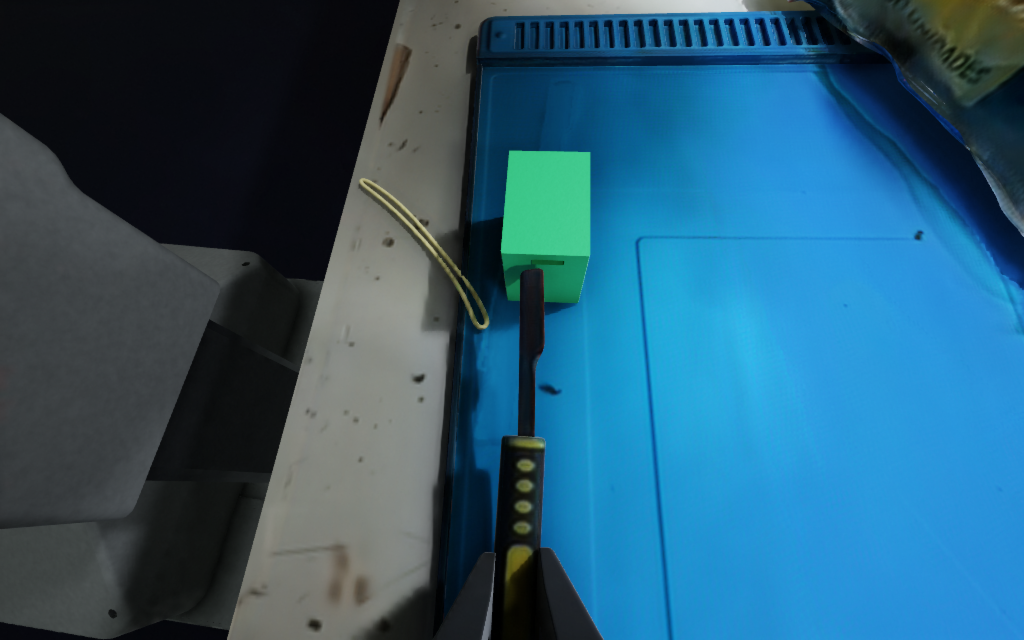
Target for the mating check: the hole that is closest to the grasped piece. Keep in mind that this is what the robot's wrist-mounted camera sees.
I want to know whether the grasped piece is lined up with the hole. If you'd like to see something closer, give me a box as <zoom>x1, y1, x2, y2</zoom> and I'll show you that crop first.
<zoom>440, 220, 610, 390</zoom>
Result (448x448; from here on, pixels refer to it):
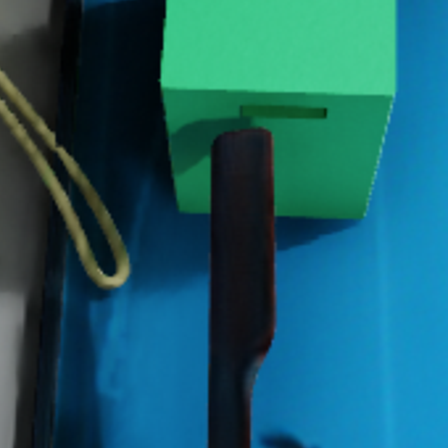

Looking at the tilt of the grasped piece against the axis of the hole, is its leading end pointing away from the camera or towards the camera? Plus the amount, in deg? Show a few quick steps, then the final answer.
If it were straight, the grasped piece would be seen about 62° from end-on
It's seen about 70° from end-on
Its rear end leans 70 - 62 = 8° away from the camera, so its leading end points towards the camera
Answer: Towards, 8 degrees

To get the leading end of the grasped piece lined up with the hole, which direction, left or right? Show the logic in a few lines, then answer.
Leading end at (244, 127), hole at (282, 111)
Gap along the axis ≈ 2.3 mm
Pushed straight in, it lands at (245, 107)
Its miss has a component of 37.4 px left
Scale that way ≈ 9.61 px/mm
Offset = 37.4 / 9.61 = 3.9 mm
Answer: Right

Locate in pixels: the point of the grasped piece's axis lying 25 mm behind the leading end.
(232, 367)

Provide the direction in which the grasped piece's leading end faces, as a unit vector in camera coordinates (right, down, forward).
[0.06, -0.97, 0.22]

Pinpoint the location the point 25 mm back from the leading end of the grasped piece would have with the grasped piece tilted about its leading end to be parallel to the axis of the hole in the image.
(232, 359)
